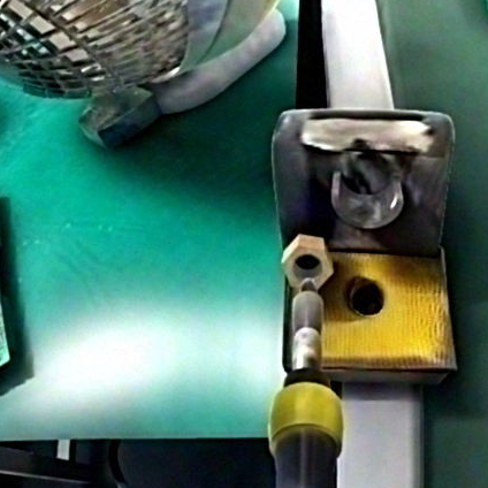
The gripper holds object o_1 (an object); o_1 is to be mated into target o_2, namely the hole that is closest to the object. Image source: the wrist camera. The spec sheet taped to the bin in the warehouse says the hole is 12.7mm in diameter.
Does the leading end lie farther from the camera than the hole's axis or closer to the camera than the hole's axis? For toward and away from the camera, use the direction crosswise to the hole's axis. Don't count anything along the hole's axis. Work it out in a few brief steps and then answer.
Leading end at (308, 280), hole at (307, 268)
Gap along the axis ≈ 26.5 mm
Pushed straight in, it lands at (308, 262)
Its miss has a component of 5.7 px closer to the camera
Scale that way ≈ 2.19 px/mm
Offset = 5.7 / 2.19 = 2.6 mm
=> closer

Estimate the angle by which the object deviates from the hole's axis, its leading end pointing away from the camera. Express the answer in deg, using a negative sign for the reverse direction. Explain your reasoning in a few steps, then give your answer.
Leading end at (308, 280)
50 mm back along its center line: (307, 363)
If it were straight, that would be at (307, 328)
The difference has a component of 36.5 px farther from the camera
At about 3.03 px/mm, that's 36.5 / 3.03 = 12.0 mm
Its tail end leans asin(12.0 / 50) = 14° that way, so its leading end points closer to the camera
=> -14

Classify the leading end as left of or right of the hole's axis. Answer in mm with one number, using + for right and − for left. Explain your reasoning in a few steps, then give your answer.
Leading end at (308, 280), hole at (307, 268)
Gap along the axis ≈ 26.5 mm
Pushed straight in, it lands at (308, 262)
Its miss has a component of 1.0 px right
Scale that way ≈ 2.36 px/mm
Offset = 1.0 / 2.36 = 0.4 mm
=> +0.4

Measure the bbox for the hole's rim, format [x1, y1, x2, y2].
[292, 254, 322, 282]

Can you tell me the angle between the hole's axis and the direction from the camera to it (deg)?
15 deg

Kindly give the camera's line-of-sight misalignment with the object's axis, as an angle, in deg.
31 deg

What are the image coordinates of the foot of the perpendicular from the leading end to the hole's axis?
(307, 286)
